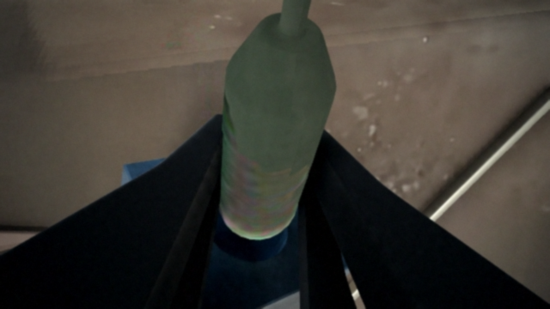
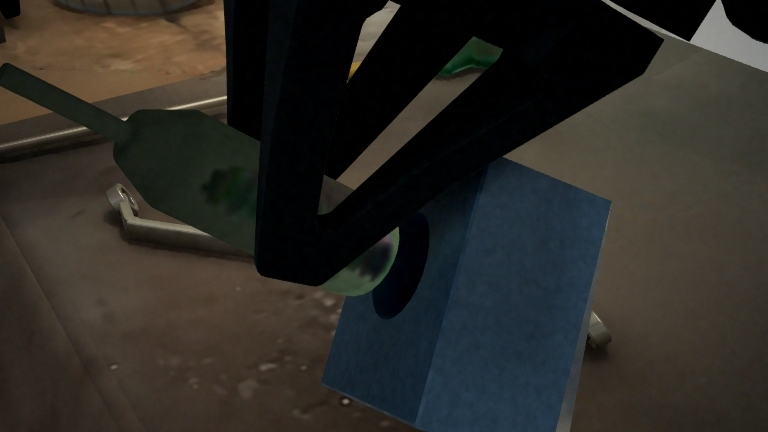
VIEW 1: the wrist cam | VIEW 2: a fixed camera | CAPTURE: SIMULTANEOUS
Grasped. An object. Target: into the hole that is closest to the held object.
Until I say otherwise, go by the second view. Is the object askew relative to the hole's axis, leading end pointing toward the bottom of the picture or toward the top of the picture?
down
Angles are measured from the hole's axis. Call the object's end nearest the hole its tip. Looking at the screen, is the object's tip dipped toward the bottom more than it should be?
Yes
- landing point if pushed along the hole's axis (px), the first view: (248, 223)
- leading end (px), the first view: (256, 207)
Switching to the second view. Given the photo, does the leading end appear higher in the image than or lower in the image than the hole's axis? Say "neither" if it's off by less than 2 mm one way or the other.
neither
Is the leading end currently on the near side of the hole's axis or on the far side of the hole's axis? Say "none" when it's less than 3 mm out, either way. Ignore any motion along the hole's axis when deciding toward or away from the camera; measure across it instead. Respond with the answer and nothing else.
none
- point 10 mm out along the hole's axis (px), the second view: (359, 251)
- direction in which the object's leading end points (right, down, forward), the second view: [0.71, 0.38, 0.59]
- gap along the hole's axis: 8.0 mm
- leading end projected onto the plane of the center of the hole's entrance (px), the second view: (399, 263)
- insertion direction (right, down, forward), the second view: [0.87, 0.31, 0.38]
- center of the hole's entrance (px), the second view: (399, 264)
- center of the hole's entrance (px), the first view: (247, 223)
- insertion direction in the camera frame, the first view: [-0.32, 0.70, 0.64]
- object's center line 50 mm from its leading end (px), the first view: (282, 75)
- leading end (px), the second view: (367, 253)
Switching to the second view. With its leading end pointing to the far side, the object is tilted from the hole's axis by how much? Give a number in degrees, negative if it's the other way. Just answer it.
15
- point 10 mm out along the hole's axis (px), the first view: (257, 202)
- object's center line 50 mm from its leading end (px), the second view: (172, 157)
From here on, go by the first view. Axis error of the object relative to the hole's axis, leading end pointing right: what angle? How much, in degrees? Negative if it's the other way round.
7
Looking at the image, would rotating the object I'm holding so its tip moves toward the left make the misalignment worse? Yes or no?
No
